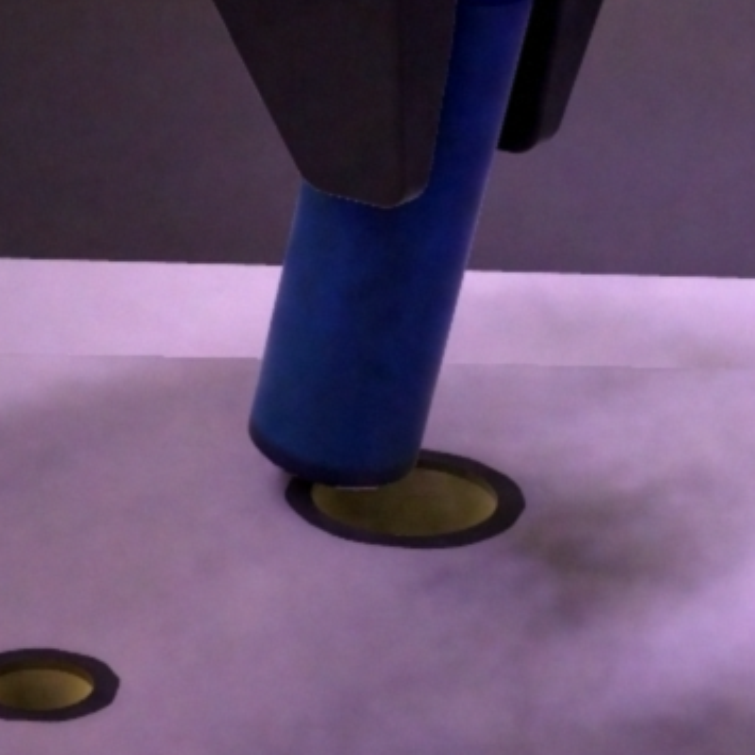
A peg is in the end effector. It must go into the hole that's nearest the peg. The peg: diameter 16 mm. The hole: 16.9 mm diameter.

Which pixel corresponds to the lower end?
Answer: [332, 444]
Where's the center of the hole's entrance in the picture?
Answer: [405, 496]
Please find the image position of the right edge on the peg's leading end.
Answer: [417, 460]
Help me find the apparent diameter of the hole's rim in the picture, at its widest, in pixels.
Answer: 185 px
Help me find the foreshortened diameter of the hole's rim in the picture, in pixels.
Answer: 77 px
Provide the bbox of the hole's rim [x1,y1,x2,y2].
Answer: [312, 457, 496, 535]
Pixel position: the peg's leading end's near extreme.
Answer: [327, 489]
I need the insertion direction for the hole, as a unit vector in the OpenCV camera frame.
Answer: [-0.08, 0.92, 0.39]
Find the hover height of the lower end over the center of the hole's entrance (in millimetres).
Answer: 3 mm
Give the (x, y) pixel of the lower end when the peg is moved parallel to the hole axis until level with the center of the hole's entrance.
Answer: [330, 473]
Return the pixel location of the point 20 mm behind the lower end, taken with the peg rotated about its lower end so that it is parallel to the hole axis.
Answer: [341, 242]
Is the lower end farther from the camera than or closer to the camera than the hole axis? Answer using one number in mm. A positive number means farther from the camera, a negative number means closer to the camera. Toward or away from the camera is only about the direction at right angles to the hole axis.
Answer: 4
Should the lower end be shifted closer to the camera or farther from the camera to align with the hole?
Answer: closer
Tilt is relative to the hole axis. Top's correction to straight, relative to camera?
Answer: 7° away from the camera.
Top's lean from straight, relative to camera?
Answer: 7° toward the camera.
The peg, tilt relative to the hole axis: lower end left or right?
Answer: left
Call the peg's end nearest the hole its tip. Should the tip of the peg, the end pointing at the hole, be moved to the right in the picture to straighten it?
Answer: Yes
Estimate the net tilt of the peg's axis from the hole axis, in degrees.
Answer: 12°
